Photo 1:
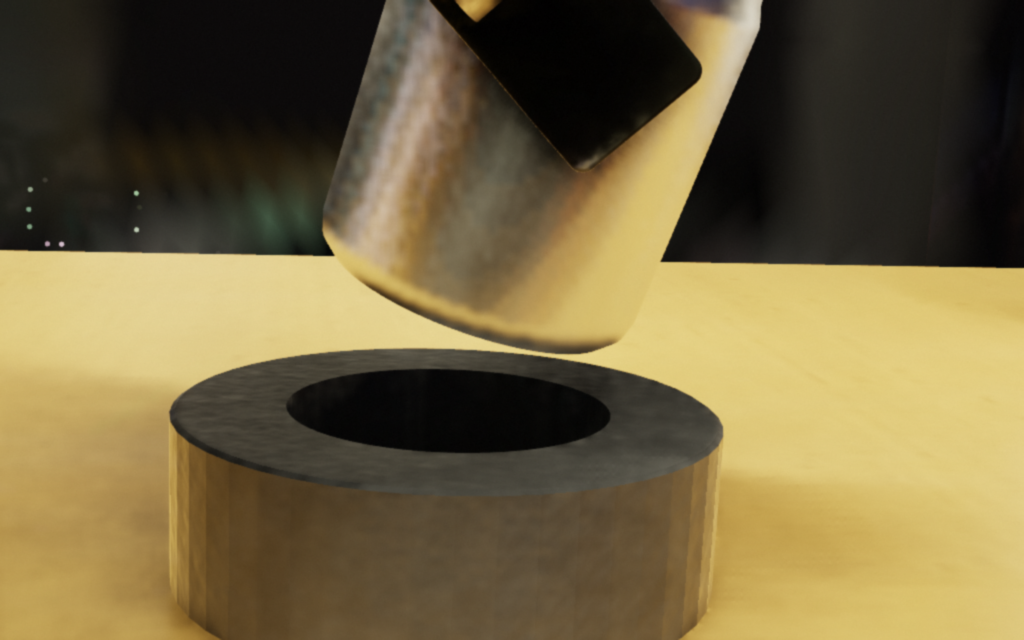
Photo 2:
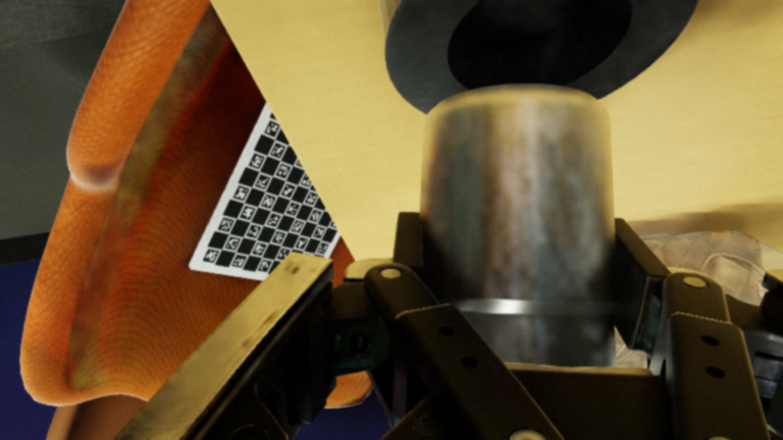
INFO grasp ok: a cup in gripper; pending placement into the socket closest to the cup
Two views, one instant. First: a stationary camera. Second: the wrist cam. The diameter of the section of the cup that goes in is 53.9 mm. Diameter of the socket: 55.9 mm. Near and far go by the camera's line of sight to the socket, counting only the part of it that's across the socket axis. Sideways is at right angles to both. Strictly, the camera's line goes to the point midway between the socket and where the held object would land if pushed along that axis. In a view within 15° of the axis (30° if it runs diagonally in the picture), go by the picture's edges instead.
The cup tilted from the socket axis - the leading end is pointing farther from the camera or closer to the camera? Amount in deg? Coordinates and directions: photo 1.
7° farther

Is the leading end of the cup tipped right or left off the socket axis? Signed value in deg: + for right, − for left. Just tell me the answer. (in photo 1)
-17

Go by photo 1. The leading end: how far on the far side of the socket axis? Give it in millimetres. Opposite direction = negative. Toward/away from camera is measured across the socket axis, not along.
-11.3

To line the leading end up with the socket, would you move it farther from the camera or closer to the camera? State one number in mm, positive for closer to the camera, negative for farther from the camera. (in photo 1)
-11.3
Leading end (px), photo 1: (470, 291)
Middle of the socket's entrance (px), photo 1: (449, 406)
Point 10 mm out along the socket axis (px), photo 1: (451, 350)
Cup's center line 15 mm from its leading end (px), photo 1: (500, 206)
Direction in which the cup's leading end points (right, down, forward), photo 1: [-0.34, 0.89, 0.29]
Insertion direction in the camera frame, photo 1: [-0.04, 0.98, 0.19]
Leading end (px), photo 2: (513, 110)
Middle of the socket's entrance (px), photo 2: (537, 42)
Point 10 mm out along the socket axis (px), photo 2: (544, 68)
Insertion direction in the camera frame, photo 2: [-0.11, -0.91, 0.40]
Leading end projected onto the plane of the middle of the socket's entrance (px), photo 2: (499, 51)
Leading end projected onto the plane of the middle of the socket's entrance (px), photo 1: (465, 424)

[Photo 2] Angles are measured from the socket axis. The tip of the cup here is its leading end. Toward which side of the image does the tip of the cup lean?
Right

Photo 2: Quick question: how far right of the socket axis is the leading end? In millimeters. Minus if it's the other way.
-11.5

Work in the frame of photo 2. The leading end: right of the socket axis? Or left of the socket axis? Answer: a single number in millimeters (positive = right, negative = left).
-11.5
